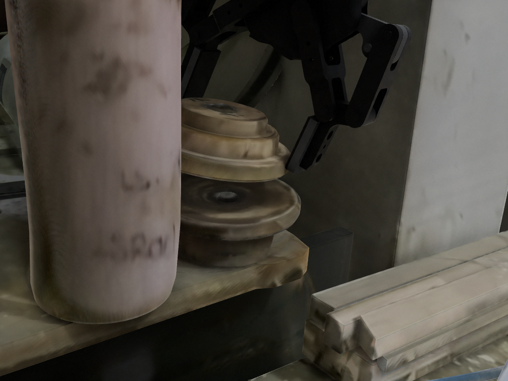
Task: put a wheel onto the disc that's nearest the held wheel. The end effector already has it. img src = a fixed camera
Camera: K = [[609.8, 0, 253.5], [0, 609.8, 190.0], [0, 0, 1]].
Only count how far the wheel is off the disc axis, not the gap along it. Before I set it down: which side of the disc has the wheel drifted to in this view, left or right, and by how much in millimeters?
Left, 9.2 millimeters
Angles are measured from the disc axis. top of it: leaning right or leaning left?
right
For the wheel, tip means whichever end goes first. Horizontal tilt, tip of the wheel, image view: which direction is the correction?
Right
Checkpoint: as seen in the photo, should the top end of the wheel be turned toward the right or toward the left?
left
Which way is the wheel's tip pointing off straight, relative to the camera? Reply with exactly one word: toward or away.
toward
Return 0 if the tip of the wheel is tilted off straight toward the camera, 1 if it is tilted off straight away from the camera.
0
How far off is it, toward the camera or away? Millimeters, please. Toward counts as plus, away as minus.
-7.0 mm
